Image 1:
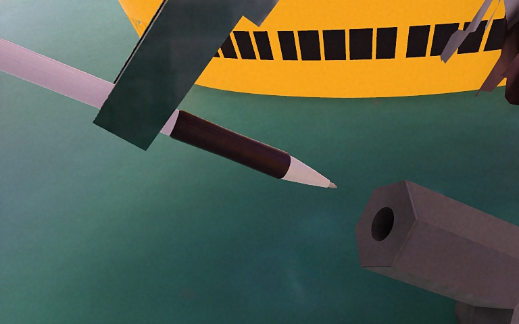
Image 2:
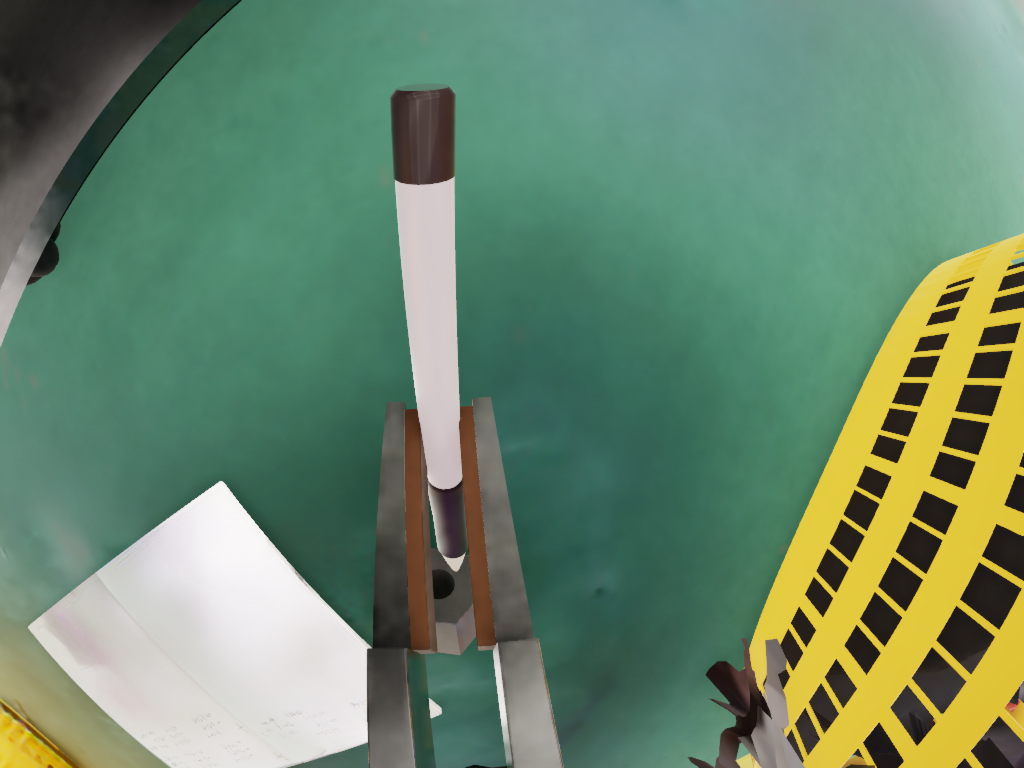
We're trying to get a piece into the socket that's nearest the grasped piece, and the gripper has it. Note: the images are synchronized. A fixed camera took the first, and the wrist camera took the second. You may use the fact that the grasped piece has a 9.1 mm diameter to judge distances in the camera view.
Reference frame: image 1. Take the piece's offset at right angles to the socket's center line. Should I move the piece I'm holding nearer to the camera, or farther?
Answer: I should move it nearer.
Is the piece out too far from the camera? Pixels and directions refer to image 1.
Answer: Yes
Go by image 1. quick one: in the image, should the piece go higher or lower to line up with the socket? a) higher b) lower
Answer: b
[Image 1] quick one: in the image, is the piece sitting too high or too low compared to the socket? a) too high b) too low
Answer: a
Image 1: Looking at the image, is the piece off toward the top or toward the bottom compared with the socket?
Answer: It's off toward the top of the image.
